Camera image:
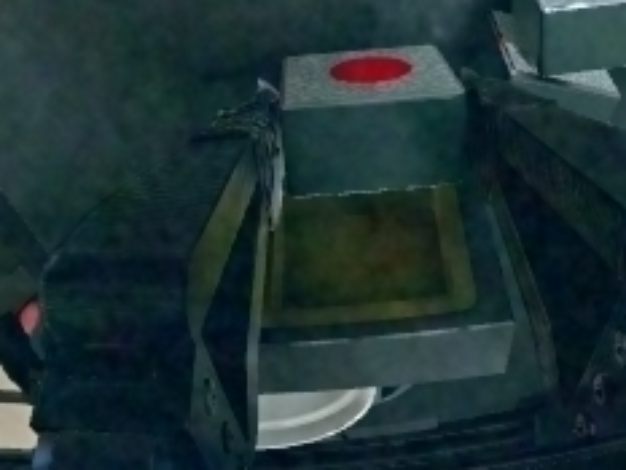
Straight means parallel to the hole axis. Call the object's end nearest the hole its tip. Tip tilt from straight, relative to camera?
19° toward the camera.
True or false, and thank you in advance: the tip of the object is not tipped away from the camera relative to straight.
True
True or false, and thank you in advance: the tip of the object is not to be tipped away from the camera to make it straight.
False
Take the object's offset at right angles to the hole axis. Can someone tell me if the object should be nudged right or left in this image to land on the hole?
It should be nudged left.
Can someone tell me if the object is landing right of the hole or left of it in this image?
It's landing right of it.
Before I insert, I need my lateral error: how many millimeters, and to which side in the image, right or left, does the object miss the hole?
4.5 mm, right
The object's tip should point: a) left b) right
b
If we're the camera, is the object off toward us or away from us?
away from us
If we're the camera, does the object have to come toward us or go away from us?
toward us
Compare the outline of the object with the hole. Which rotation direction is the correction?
Clockwise
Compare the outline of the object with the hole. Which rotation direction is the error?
Counterclockwise
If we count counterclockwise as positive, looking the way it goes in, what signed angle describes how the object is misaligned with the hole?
3°
